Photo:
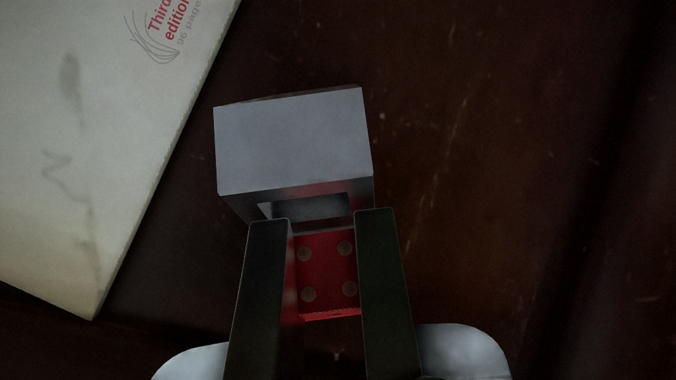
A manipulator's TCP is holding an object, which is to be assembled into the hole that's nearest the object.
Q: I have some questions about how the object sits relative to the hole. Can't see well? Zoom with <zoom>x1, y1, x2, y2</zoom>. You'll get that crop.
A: <zoom>220, 160, 410, 350</zoom>
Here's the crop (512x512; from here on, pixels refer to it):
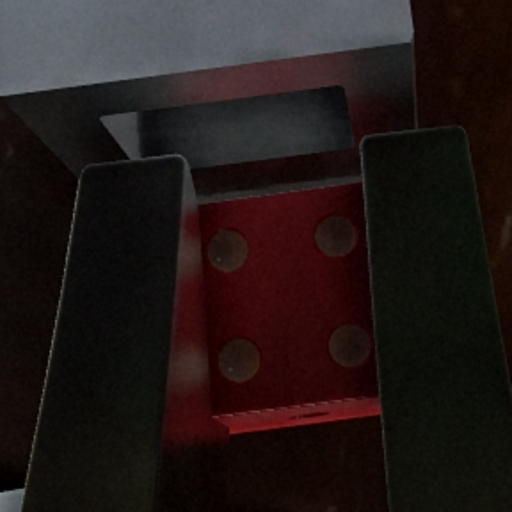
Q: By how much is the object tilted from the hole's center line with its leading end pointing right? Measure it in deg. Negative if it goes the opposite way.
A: 0
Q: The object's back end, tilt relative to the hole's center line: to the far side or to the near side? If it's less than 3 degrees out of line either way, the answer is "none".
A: none
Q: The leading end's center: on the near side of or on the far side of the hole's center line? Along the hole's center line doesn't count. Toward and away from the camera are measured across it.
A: far side
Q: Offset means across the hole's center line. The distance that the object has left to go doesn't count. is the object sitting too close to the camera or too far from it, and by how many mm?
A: too far from the camera, 9.2 mm
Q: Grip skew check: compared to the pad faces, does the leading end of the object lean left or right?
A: left
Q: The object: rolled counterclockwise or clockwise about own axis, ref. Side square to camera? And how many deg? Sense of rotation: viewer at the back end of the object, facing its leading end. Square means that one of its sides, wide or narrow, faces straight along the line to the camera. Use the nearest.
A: counterclockwise, 4 degrees
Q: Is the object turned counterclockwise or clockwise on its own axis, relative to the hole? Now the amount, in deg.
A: counterclockwise, 1 degree
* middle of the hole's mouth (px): (235, 133)
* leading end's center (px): (286, 213)
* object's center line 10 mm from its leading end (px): (302, 348)
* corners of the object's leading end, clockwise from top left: (170, 206), (380, 177), (388, 220), (203, 245)
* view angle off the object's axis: 78 degrees
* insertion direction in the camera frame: [-0.11, -0.95, 0.30]
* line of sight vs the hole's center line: 74 degrees
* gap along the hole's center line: 3.9 mm
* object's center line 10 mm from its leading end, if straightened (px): (301, 348)
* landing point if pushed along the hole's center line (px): (280, 162)
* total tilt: 1 degree
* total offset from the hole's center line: 9.7 mm
